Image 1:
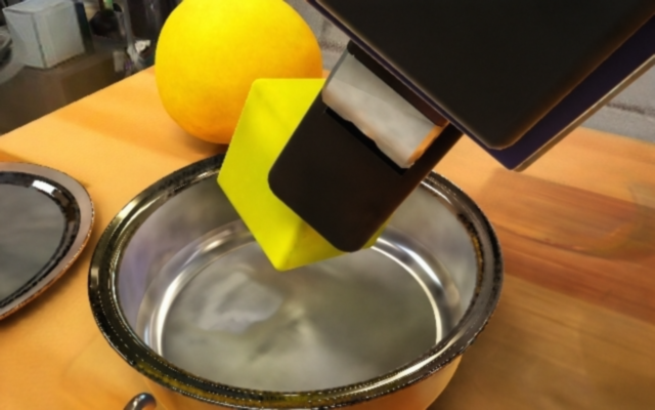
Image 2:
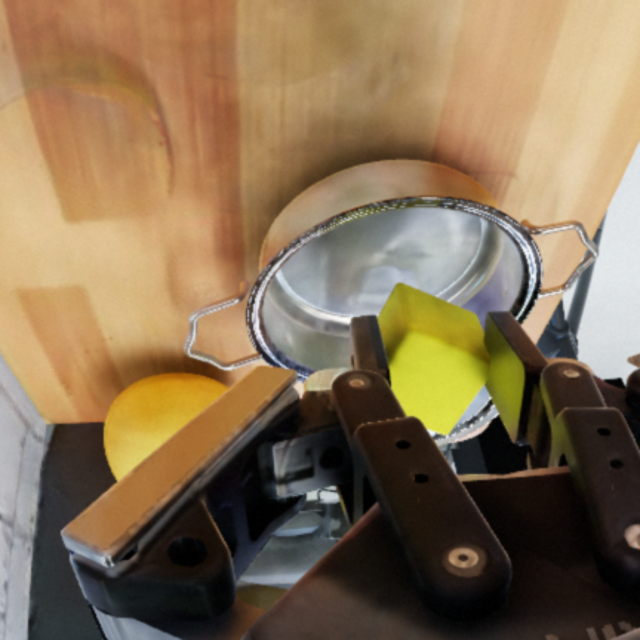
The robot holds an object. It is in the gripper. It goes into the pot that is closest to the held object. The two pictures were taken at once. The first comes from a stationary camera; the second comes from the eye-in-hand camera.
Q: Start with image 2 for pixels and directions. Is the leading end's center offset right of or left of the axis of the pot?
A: Right

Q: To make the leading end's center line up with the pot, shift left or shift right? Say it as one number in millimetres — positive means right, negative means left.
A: -4.0

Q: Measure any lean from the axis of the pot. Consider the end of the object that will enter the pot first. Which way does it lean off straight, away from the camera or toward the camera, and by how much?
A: Away from the camera, 24°

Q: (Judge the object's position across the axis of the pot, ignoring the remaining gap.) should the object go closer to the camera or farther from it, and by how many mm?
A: farther from the camera, 0.7 mm

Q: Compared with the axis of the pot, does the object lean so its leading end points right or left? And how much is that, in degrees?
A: 0 deg
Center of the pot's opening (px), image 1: x=298, y=238
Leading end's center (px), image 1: x=295, y=215
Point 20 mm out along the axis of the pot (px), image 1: x=294, y=170
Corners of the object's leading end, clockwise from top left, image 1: x=213, y=181, x=309, y=168, x=373, y=249, x=276, y=275
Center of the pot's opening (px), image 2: x=398, y=313
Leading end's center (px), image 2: x=416, y=333
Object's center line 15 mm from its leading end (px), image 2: x=423, y=359
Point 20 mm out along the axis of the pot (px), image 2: x=411, y=363
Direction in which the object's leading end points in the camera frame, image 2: [0.00, -0.51, 0.86]
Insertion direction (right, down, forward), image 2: [-0.12, -0.79, 0.59]
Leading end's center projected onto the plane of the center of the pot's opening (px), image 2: x=410, y=308
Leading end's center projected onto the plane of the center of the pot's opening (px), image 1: x=296, y=248

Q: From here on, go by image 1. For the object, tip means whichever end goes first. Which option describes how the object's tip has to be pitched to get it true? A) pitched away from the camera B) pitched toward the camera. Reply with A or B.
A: B

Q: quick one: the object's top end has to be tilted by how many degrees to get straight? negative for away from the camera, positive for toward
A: -7°
